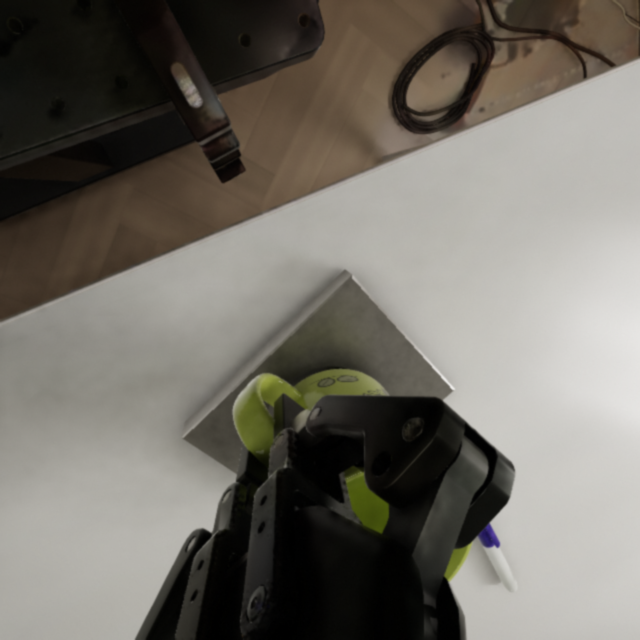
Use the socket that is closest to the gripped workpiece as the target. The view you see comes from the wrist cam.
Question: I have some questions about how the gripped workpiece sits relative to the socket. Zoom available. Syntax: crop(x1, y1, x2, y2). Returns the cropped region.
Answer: crop(160, 270, 530, 640)
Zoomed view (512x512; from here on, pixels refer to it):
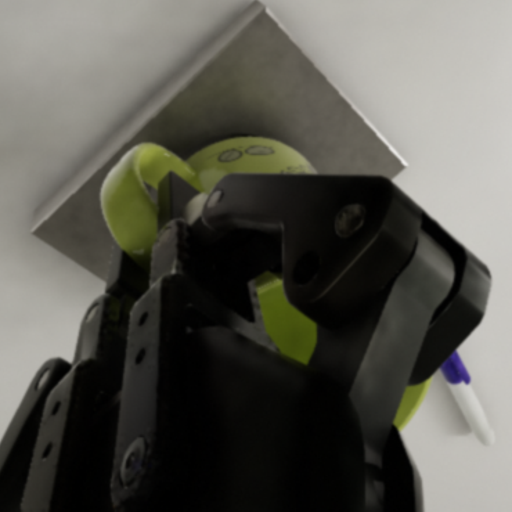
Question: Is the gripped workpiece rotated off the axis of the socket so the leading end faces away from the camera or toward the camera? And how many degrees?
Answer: Away, 3 degrees
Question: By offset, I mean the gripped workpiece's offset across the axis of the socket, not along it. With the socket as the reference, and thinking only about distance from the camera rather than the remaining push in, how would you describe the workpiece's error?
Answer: Closer to the camera than the target
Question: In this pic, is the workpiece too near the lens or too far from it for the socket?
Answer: Too near
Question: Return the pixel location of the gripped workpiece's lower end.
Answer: (241, 215)
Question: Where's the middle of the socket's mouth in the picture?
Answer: (227, 206)
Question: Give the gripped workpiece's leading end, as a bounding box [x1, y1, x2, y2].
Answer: [155, 136, 322, 287]
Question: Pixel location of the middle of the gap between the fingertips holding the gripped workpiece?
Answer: (166, 212)
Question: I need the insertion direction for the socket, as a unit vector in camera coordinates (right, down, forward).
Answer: [-0.20, -0.33, 0.92]
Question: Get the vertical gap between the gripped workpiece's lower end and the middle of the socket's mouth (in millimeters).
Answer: 23 mm
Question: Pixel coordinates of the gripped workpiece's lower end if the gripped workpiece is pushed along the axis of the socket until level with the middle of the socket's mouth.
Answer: (231, 189)
